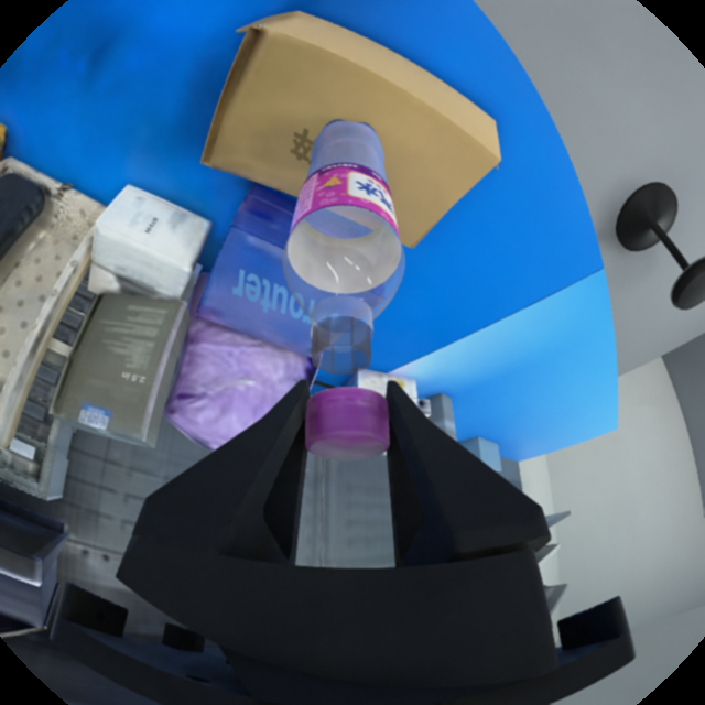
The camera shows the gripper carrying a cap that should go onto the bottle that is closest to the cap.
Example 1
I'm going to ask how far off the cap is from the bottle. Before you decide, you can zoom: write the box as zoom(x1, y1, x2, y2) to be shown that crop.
zoom(300, 350, 500, 550)
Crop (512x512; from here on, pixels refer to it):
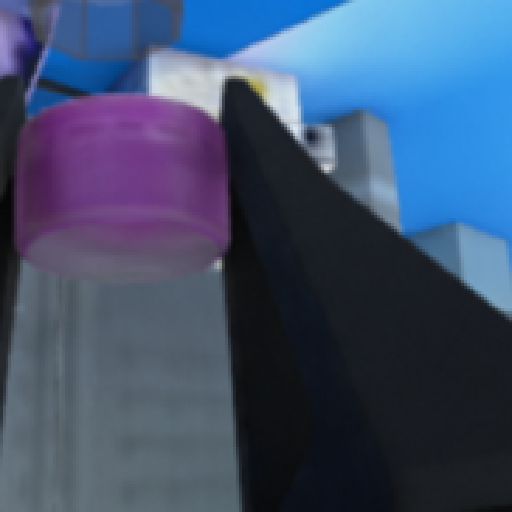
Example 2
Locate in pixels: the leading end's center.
(121, 144)
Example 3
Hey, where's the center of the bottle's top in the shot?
(106, 25)
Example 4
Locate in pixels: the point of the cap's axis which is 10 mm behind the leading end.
(122, 208)
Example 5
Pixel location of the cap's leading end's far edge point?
(120, 185)
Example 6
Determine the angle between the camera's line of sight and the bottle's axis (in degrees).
60
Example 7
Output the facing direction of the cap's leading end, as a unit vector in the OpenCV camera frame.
[-0.02, -0.81, 0.59]
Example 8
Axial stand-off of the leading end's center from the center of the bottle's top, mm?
18.9 mm
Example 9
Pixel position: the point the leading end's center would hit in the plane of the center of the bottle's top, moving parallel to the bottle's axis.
(122, 30)
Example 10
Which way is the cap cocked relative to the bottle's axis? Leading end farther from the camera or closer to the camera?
farther
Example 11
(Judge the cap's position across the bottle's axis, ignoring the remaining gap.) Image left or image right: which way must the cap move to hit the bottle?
Image left
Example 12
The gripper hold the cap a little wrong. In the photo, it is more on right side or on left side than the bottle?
Right side
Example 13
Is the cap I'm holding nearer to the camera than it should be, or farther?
It's farther than it should be.
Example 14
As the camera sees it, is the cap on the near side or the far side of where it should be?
the far side
